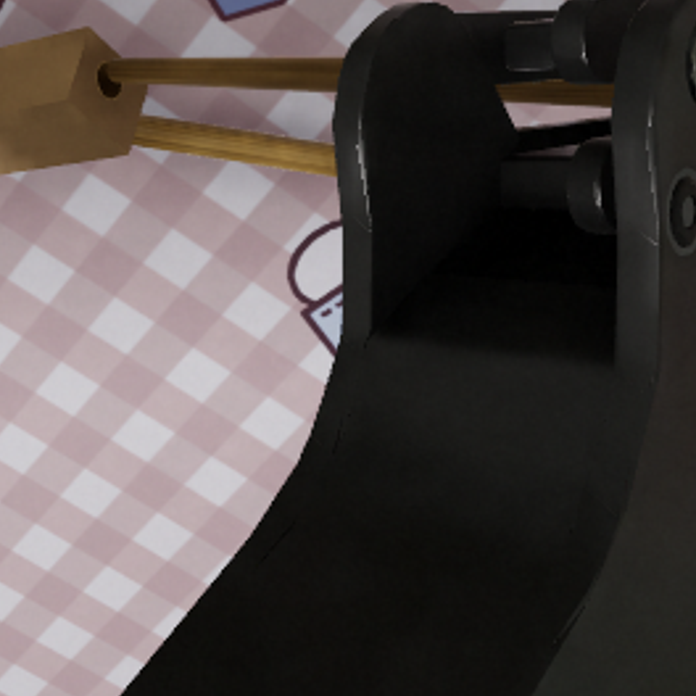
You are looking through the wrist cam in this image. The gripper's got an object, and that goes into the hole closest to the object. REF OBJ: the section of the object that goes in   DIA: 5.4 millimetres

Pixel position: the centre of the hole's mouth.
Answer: [109, 80]
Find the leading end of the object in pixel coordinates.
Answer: [114, 70]
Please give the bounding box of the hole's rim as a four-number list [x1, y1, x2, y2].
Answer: [97, 62, 121, 98]
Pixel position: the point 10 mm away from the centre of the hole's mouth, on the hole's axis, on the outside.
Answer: [147, 72]
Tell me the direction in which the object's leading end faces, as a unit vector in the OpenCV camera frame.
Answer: [-0.59, -0.11, 0.80]
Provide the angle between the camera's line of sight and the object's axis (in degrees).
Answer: 34
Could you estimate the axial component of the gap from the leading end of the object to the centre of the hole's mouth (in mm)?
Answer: 2
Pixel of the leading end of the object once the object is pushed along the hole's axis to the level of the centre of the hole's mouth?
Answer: [106, 71]
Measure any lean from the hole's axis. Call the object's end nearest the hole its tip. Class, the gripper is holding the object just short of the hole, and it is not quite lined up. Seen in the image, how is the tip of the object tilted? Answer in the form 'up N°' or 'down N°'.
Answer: up 7°
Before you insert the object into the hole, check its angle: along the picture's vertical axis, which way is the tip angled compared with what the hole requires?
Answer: Up
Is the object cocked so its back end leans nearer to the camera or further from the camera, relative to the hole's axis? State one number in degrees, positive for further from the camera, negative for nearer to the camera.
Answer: -18
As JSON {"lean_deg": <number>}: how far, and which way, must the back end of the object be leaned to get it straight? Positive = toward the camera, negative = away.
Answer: {"lean_deg": -18}
